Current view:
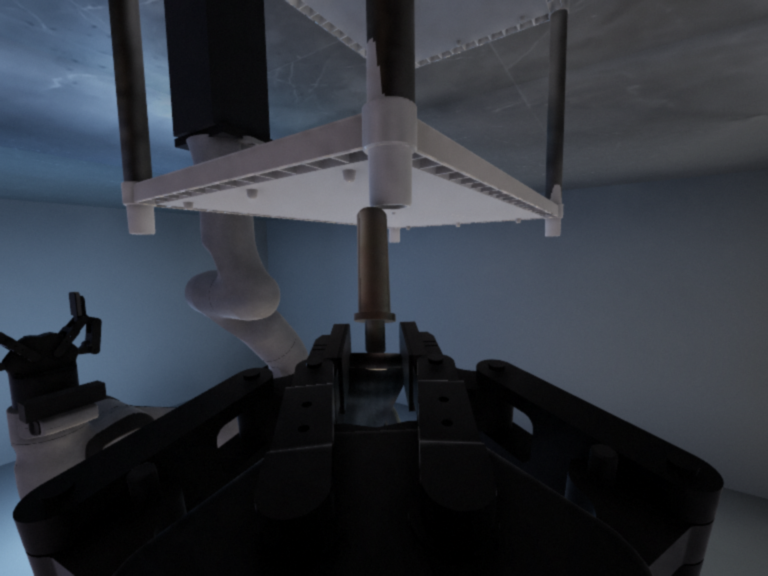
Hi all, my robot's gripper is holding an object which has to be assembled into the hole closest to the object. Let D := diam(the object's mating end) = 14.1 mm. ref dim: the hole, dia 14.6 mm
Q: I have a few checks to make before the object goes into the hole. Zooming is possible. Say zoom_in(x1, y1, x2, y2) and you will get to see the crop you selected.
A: zoom_in(300, 180, 440, 320)
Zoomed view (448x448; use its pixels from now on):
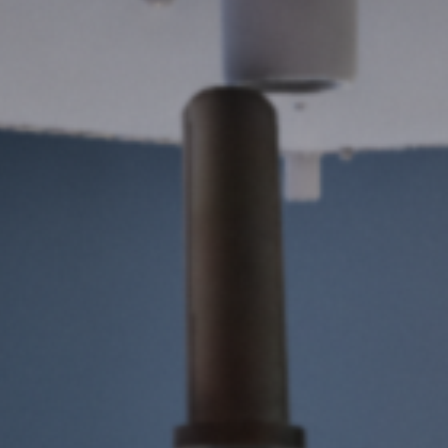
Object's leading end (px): (229, 97)
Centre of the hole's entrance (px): (290, 86)
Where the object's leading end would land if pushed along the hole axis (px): (228, 82)

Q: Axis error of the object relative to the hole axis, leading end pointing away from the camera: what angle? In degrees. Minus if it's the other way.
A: 13

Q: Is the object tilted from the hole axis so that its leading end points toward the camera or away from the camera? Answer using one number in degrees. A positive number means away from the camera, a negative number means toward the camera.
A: 13
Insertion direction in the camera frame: [-0.02, -1.00, -0.10]

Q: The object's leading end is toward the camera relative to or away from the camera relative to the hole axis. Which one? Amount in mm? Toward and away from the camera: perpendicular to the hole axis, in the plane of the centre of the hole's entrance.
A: Unclear from this view: somewhere between 16.0 mm toward and 1.0 mm toward. I'd look again from closer, or from another side.

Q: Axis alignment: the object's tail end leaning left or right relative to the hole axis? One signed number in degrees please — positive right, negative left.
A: -1

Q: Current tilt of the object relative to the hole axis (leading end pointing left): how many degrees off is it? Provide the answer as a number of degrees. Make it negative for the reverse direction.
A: -1
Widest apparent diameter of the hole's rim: 101 px
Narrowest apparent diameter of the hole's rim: 14 px
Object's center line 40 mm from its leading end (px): (227, 372)
